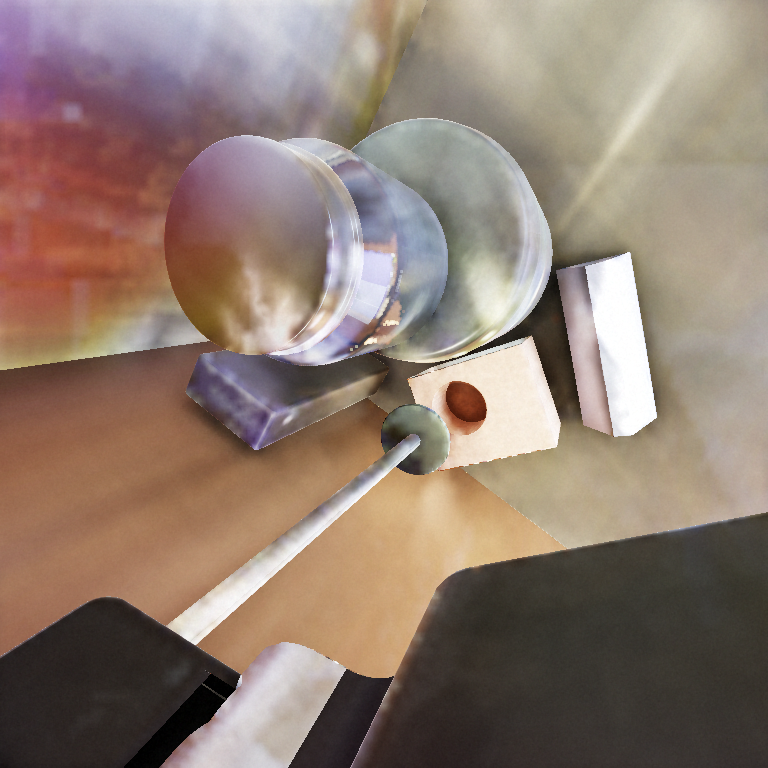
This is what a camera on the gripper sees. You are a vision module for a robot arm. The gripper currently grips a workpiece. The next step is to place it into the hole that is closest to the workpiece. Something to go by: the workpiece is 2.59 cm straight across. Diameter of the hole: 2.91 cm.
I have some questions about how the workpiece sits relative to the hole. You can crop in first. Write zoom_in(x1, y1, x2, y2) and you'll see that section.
zoom_in(220, 290, 600, 670)
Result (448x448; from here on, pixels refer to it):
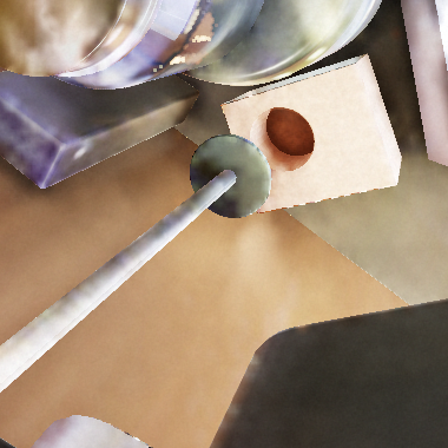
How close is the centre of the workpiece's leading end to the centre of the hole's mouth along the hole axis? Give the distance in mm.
79.1 mm
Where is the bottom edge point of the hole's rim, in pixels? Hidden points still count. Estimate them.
(280, 171)
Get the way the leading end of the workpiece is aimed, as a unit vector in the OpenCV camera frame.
[0.40, -0.17, 0.90]
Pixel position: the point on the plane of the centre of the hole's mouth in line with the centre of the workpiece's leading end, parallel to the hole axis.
(290, 123)
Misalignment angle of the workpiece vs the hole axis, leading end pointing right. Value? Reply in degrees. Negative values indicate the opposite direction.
0
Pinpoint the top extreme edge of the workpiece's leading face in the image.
(231, 133)
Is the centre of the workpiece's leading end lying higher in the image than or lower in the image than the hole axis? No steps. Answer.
Higher
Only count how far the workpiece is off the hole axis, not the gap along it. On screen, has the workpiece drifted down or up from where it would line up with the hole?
Up
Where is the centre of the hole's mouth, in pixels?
(281, 139)
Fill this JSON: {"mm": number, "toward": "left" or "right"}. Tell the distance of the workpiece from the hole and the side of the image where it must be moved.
{"mm": 3.6, "toward": "left"}
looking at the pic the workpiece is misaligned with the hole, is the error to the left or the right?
to the right
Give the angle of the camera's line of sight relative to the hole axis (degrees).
19
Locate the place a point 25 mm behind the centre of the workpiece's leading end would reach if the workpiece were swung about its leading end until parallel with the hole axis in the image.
(199, 202)
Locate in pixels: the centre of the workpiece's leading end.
(230, 175)
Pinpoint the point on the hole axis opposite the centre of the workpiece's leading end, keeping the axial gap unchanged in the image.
(219, 197)
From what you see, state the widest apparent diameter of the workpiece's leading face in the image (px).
86
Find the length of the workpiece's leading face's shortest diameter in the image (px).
77
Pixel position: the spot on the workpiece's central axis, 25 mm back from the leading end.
(198, 202)
